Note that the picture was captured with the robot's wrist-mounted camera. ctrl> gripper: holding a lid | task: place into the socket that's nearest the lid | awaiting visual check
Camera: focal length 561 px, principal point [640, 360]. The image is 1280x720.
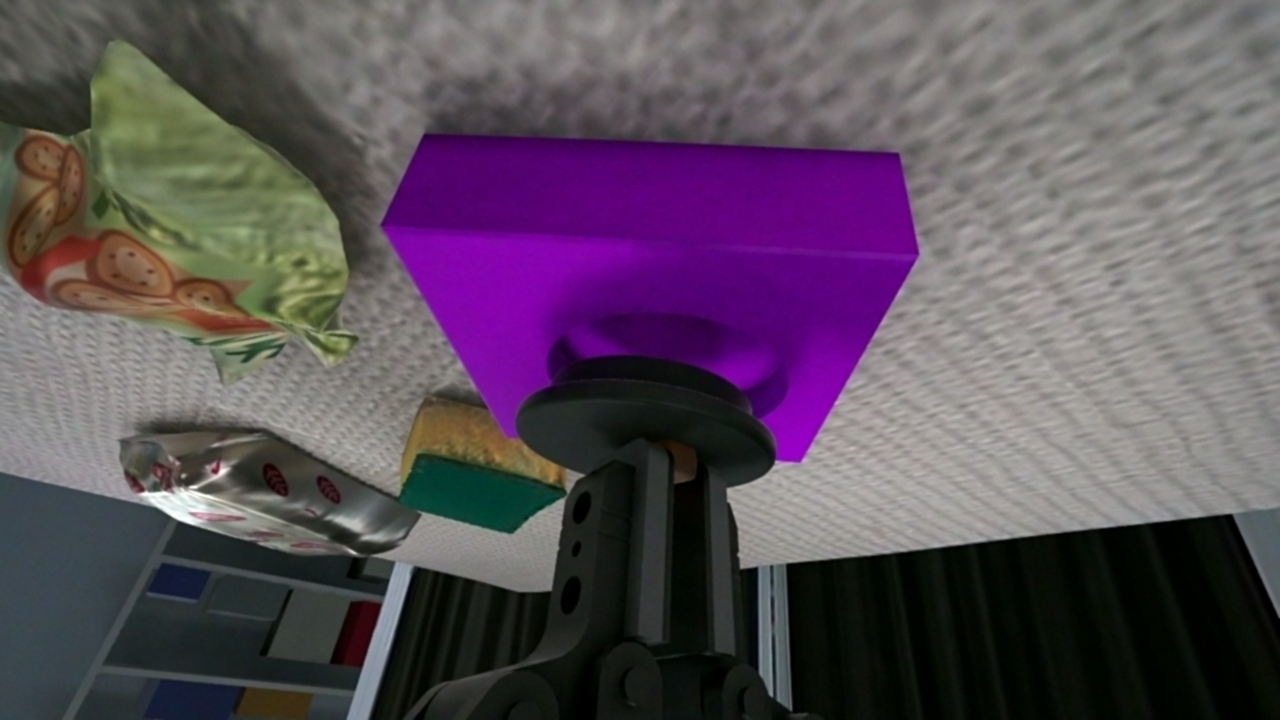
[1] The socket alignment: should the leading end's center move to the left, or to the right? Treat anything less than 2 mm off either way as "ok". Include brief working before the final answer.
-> Leading end at [649, 403], socket at [665, 383]
Gap along the axis ≈ 10.3 mm
Pushed straight in, it lands at [653, 366]
Its miss has a component of 13.6 px to the left
Scale that way ≈ 3.93 px/mm
Offset = 13.6 / 3.93 = 3.5 mm
Final answer: Right
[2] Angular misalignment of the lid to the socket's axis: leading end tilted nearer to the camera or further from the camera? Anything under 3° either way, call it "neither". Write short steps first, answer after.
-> If it were straight, the lid would be seen about 63° from end-on
It's seen about 67° from end-on
Its rear end leans 67 - 63 = 4° further from the camera, so its leading end points nearer to the camera
Final answer: Nearer
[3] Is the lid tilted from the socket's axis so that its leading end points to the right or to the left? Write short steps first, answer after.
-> Leading end at [649, 403]
10 mm back along its center line: [644, 442]
If it were straight, that would be at [645, 442]
The difference has a component of 1.2 px to the left
At about 4.34 px/mm, that's 1.2 / 4.34 = 0.3 mm
Its rear end leans asin(0.3 / 10) = 2° that way, so its leading end points to the right
Final answer: Right
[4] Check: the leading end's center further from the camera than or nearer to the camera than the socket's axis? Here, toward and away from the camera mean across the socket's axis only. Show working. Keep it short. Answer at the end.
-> Leading end at [649, 403], socket at [665, 383]
Gap along the axis ≈ 10.3 mm
Pushed straight in, it lands at [653, 366]
Its miss has a component of 16.0 px nearer to the camera
Scale that way ≈ 1.95 px/mm
Offset = 16.0 / 1.95 = 8.2 mm
Final answer: Nearer
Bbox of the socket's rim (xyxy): [546, 312, 788, 433]
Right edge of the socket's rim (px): [785, 396]
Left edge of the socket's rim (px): [547, 371]
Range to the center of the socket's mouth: 14.6 cm
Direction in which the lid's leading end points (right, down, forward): [0.13, -0.88, 0.46]
